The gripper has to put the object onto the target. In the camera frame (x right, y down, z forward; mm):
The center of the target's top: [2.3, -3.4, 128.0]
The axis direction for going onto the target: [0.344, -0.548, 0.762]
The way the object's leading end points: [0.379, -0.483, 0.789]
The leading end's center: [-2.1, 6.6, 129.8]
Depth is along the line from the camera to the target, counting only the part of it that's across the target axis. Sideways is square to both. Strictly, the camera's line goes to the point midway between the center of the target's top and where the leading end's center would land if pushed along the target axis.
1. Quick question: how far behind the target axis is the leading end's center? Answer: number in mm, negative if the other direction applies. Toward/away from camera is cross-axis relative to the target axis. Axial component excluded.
9.4

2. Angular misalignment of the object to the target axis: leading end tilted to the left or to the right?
Right

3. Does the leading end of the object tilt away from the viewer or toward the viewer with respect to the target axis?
Away
